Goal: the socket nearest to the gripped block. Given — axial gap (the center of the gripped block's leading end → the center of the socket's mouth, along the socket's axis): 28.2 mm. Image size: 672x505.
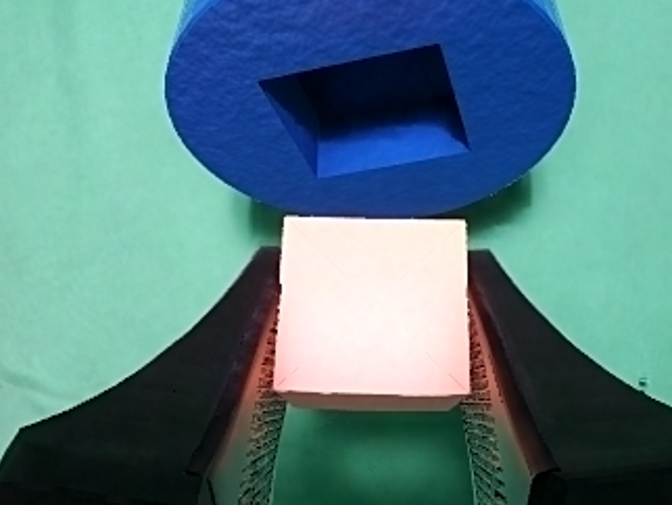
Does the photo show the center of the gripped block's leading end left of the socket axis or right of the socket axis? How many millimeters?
0 mm

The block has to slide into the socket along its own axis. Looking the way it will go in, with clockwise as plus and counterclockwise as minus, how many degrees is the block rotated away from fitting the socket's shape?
+16°

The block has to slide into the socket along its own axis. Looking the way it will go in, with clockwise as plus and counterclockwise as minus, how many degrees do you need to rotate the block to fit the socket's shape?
-16°

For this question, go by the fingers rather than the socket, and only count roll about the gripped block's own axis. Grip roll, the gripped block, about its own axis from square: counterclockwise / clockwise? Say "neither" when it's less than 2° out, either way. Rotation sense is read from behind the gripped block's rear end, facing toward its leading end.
neither

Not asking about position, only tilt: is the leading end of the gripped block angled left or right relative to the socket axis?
right

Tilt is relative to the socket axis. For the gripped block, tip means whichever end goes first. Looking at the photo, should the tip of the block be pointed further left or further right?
It should be pointed further left.

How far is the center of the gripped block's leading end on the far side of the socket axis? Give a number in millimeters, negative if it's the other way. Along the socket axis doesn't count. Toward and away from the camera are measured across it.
3

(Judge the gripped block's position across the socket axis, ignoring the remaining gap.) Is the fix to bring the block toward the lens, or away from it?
Toward the lens, 3 mm.

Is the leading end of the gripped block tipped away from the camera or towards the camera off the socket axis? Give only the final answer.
towards

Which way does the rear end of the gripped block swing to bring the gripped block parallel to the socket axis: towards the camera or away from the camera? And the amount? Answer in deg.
9° towards
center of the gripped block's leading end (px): (374, 246)
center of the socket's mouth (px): (370, 118)
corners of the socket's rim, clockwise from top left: (257, 81), (439, 43), (470, 151), (316, 178)
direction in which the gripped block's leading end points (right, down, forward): [0.01, -0.85, 0.52]
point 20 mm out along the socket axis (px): (372, 200)
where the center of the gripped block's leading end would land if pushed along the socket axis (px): (372, 128)
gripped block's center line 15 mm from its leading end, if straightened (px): (375, 320)
